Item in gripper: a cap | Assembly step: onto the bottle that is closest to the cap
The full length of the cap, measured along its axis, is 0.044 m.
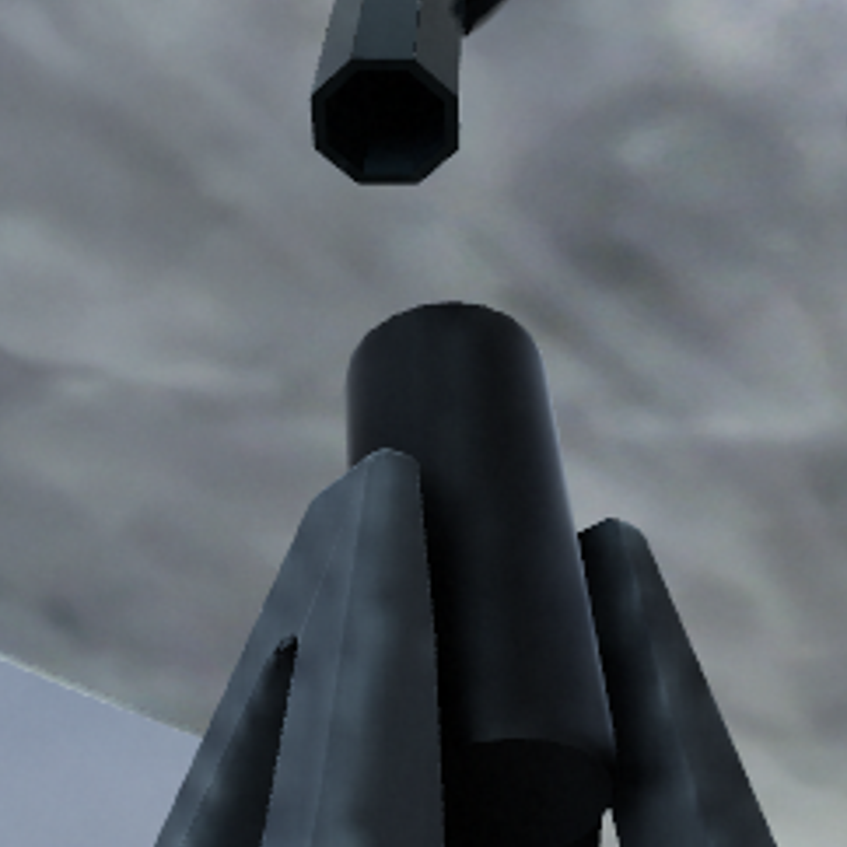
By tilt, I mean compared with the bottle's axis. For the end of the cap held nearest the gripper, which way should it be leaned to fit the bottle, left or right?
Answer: left

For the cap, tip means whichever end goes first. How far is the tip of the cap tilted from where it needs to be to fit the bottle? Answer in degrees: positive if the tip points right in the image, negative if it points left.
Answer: -7°

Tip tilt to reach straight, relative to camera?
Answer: 2° away from the camera.

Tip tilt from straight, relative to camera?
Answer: 2° toward the camera.

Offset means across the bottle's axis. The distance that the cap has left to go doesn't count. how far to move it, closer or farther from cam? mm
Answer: closer, 22.2 mm

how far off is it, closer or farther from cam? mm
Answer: farther, 22.2 mm

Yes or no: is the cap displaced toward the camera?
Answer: No

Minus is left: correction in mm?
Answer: -8.4 mm

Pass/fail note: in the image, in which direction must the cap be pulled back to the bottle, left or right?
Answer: Left
